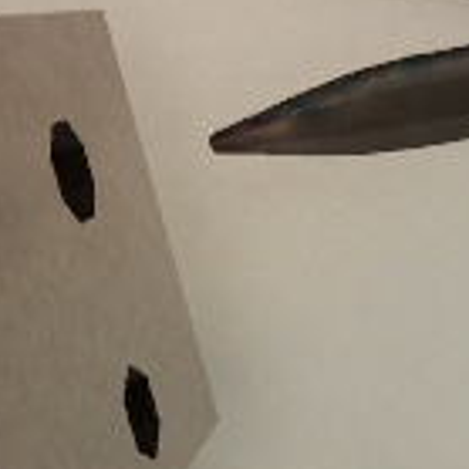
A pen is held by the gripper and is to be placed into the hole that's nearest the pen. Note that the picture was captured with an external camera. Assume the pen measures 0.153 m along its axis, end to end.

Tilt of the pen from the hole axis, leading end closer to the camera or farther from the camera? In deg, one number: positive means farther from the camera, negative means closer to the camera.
10
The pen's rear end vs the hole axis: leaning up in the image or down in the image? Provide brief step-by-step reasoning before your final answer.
Leading end at (210, 144)
10 mm back along its center line: (321, 121)
If it were straight, that would be at (324, 113)
The difference has a component of 6.1 px down in the image
At about 12.22 px/mm, that's 6.1 / 12.22 = 0.5 mm
Its rear end leans asin(0.5 / 10) = 3° that way, so its leading end points up in the image
Answer: Down
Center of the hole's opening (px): (73, 171)
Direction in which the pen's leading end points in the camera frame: [-0.90, 0.19, 0.39]
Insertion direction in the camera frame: [-0.94, 0.25, 0.21]
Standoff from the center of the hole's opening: 11.4 mm
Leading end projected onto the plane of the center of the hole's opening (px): (85, 177)
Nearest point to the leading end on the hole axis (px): (200, 137)
